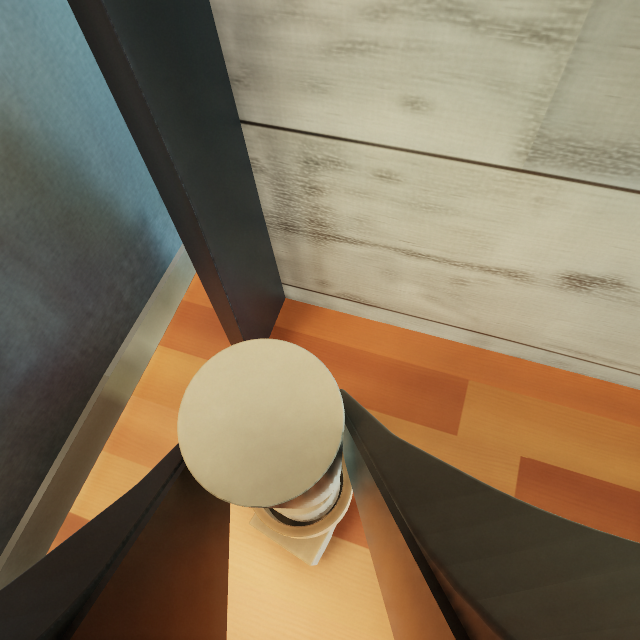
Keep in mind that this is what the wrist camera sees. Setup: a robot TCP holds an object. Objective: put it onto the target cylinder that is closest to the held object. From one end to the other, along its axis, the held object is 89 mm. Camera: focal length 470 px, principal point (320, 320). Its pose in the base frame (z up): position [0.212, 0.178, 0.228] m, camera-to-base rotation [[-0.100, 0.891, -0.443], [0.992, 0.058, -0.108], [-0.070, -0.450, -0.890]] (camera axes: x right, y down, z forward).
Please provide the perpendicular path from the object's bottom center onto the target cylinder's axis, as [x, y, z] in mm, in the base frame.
[2.1, -1.3, 0.0]
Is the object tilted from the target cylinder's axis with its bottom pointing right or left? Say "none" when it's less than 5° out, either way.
none
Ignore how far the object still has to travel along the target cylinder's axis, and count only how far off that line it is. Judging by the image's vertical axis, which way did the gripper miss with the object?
Up
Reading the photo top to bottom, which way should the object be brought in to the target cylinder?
Toward the bottom
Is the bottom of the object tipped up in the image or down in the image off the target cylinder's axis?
up
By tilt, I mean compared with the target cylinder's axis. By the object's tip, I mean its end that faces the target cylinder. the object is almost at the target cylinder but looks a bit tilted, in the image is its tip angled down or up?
its tip is angled up.
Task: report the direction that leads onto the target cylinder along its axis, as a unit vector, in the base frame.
[0.00, 0.00, -1.00]
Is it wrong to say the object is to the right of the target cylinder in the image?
No
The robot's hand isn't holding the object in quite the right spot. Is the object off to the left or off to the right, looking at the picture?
It's off to the right.
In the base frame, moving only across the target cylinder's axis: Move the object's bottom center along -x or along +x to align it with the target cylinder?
+x
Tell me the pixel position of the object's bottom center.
(299, 464)
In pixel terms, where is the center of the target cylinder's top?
(296, 471)
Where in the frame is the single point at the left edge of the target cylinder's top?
(255, 472)
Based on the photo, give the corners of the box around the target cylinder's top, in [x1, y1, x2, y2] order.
[255, 430, 337, 515]
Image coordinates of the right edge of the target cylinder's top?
(338, 471)
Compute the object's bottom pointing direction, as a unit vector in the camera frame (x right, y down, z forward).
[0.04, 0.37, 0.93]
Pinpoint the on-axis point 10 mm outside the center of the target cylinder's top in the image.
(293, 466)
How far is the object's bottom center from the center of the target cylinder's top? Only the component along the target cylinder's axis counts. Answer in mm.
Can't tell exactly from nearly end-on: probably 0 to 16 mm. A side view would settle it.
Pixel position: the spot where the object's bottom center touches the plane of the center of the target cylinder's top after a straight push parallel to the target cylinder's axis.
(301, 465)
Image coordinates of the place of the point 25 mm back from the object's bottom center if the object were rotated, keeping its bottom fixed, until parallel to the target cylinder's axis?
(290, 449)
